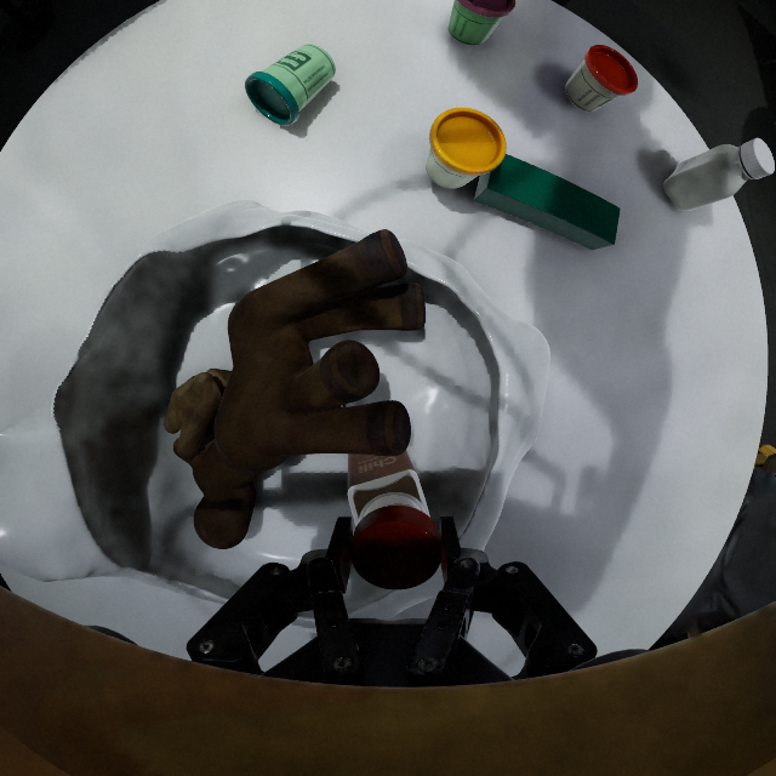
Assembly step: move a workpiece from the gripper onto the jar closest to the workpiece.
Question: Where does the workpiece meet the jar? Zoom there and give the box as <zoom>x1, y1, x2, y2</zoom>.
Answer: <zoom>310, 440, 470, 600</zoom>
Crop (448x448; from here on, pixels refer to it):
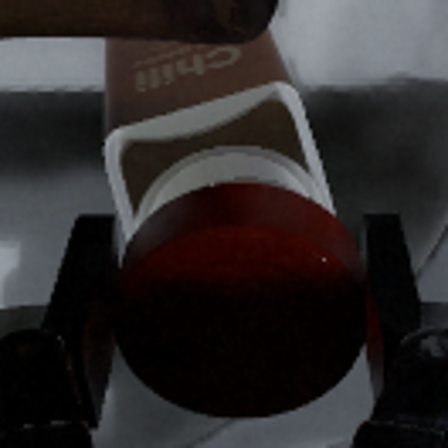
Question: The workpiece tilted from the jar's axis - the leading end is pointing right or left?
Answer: right
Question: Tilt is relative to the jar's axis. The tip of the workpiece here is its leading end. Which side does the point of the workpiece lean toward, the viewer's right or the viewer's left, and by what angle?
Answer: The viewer's right, 8°
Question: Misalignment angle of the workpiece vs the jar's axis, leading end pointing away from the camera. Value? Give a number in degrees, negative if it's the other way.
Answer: -3
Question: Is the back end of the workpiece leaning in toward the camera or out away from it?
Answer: away
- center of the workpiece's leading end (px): (241, 282)
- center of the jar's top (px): (239, 267)
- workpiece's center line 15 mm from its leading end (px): (239, 332)
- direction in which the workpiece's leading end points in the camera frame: [0.05, -0.24, 0.97]
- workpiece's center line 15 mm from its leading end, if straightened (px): (251, 326)
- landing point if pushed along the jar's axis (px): (238, 266)
